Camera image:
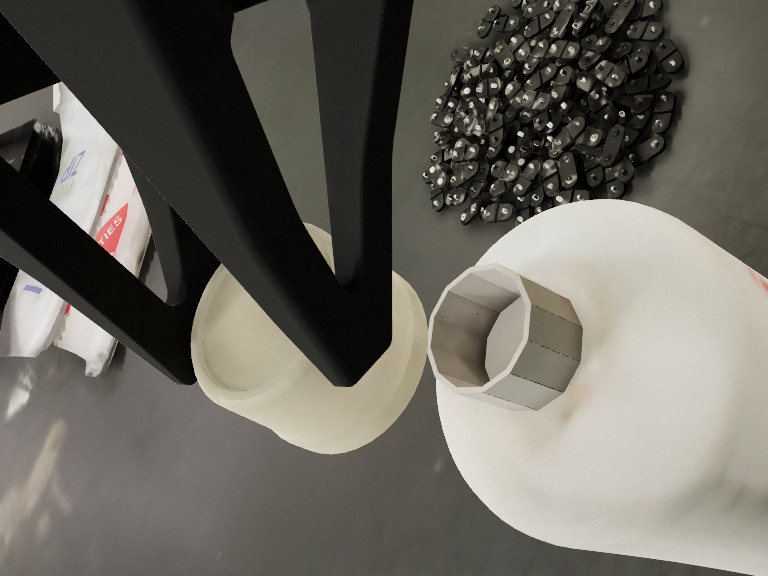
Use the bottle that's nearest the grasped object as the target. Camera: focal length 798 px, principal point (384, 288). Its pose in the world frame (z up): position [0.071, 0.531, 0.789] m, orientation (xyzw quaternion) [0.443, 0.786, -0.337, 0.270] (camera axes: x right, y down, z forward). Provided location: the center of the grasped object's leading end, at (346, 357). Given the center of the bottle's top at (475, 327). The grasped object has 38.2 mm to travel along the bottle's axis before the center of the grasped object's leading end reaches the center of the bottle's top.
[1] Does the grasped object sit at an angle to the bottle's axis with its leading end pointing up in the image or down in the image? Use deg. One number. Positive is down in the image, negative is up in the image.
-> +9
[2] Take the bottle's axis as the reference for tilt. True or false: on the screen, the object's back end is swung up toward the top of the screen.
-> True
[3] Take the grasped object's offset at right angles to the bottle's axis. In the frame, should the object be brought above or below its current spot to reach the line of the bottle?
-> Above
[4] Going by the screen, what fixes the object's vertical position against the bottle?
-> Bring it higher
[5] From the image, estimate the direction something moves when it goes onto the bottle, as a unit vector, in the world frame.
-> [0.00, 0.00, -1.00]
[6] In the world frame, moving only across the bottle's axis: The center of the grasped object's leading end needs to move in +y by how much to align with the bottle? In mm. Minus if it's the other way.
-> -9
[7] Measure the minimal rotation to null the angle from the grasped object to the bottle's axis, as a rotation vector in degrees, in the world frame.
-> [6, 11, 0]
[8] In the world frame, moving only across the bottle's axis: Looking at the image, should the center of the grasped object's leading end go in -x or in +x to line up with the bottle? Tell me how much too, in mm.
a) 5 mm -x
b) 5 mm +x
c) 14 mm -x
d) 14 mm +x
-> c
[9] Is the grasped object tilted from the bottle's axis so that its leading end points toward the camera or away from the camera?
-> Away
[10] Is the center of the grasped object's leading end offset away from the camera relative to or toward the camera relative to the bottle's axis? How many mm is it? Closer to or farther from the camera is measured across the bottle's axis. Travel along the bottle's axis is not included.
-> Toward, 6 mm
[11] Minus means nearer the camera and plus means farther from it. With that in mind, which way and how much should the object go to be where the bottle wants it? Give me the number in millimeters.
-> +6 mm
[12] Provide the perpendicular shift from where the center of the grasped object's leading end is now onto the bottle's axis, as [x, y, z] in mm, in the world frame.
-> [-13.9, -9.0, 0.0]
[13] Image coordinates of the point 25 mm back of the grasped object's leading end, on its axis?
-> (261, 308)
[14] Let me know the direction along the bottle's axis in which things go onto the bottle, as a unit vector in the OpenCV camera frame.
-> [0.72, 0.29, 0.63]
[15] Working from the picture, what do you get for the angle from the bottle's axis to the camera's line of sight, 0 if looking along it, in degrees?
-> 44 degrees
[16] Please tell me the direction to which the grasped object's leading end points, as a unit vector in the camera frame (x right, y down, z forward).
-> [0.57, 0.41, 0.72]
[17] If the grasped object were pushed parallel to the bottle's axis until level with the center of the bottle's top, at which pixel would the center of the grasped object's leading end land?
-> (470, 396)
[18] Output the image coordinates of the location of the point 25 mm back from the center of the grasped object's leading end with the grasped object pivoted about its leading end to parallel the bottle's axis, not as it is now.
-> (241, 324)
